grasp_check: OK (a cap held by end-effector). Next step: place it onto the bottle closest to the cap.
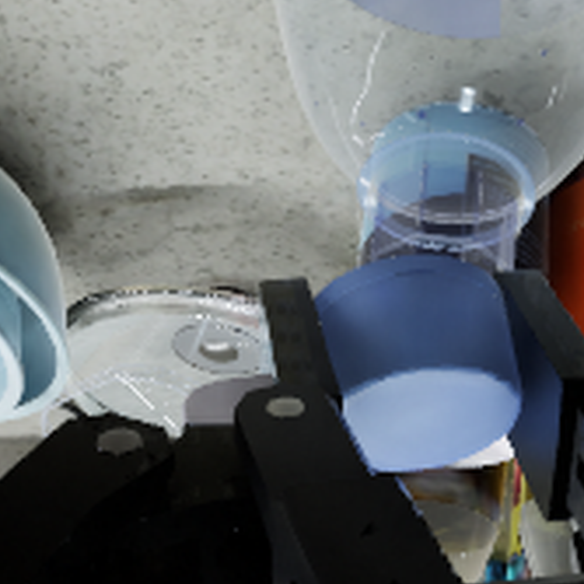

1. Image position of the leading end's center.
(404,317)

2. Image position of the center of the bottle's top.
(439,278)

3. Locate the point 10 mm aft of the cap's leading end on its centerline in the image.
(413,373)

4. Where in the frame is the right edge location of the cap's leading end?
(502,308)

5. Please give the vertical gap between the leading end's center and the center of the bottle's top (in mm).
14 mm

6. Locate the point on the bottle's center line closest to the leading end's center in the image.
(432,350)

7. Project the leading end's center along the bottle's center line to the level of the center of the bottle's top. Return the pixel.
(412,243)

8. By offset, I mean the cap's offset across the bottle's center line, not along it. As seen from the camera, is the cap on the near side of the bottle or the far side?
near

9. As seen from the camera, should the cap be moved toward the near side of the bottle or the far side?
far

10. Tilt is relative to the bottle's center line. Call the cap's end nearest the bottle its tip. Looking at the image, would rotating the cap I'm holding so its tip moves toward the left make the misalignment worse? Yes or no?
Yes

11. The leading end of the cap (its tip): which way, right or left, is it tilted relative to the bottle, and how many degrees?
Left, 13°

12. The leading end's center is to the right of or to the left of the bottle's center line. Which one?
left

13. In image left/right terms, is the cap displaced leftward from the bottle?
Yes
